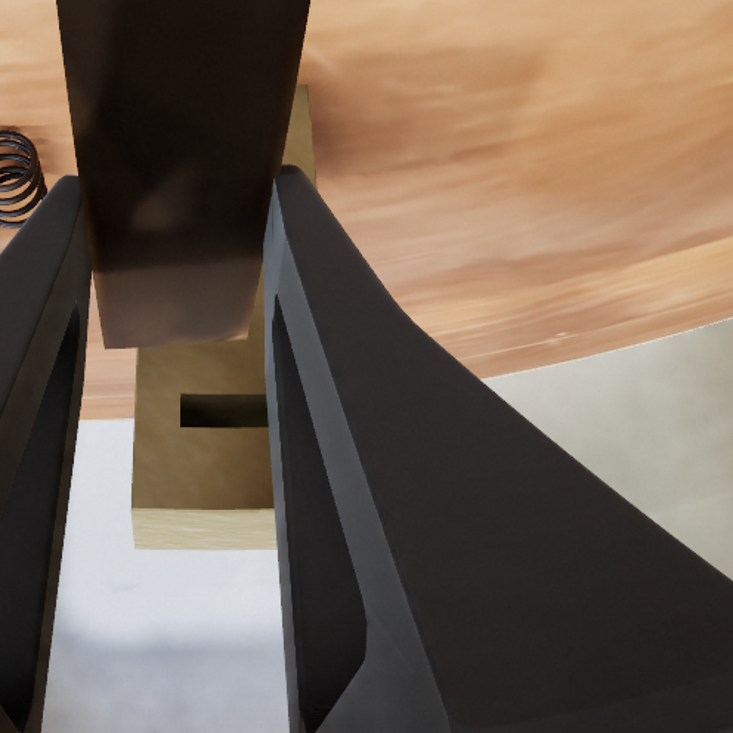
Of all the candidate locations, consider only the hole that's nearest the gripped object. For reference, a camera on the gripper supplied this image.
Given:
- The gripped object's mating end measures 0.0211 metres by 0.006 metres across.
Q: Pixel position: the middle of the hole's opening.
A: (242, 410)

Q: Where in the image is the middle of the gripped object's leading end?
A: (173, 328)

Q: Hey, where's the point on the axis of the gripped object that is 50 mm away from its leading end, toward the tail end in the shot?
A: (180, 142)

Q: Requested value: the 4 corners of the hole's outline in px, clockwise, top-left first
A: (180, 393), (303, 393), (305, 426), (180, 427)

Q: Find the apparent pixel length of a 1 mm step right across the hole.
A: 5.7

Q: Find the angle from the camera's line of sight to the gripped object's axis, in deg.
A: 23 degrees

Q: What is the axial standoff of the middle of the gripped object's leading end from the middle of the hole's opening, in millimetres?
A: 34.4 mm

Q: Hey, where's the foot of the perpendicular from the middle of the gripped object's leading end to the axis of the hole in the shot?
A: (261, 342)

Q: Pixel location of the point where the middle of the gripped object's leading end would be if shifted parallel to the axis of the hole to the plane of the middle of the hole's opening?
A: (169, 399)

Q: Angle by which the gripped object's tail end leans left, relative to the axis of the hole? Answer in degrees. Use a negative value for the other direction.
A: 1

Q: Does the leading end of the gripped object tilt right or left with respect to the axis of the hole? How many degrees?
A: Right, 1 degree

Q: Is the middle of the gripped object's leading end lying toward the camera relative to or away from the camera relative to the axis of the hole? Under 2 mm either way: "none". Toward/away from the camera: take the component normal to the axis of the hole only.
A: none

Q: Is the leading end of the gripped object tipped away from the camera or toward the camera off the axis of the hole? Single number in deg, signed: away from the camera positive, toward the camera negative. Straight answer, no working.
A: -1

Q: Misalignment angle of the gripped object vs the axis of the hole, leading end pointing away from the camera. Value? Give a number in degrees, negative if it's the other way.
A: -1

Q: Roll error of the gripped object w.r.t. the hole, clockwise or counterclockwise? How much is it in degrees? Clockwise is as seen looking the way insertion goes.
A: Counterclockwise, 7 degrees

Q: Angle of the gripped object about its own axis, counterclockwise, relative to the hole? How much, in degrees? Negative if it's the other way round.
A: 7

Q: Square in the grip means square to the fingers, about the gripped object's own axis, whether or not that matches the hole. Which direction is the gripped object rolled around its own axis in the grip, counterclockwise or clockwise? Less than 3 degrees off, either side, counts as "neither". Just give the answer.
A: Counterclockwise
